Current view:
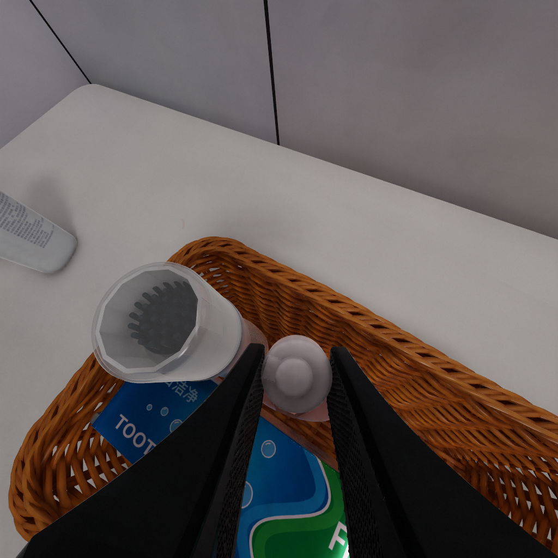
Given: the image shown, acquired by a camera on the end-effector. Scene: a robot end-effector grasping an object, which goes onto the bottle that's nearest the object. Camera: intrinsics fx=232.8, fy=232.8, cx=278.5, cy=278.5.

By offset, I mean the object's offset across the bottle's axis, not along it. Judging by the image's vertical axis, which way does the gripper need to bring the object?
Down
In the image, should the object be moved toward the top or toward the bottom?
Bottom
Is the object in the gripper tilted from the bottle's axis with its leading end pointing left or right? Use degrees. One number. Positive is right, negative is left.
-1
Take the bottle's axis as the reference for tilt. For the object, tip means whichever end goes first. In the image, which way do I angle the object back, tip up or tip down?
Tip down
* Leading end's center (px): [296, 366]
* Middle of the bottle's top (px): [292, 391]
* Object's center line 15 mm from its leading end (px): [296, 376]
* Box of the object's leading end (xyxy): [265, 334, 327, 398]
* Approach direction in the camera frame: [0.09, 0.37, 0.93]
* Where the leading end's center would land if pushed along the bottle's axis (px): [296, 366]
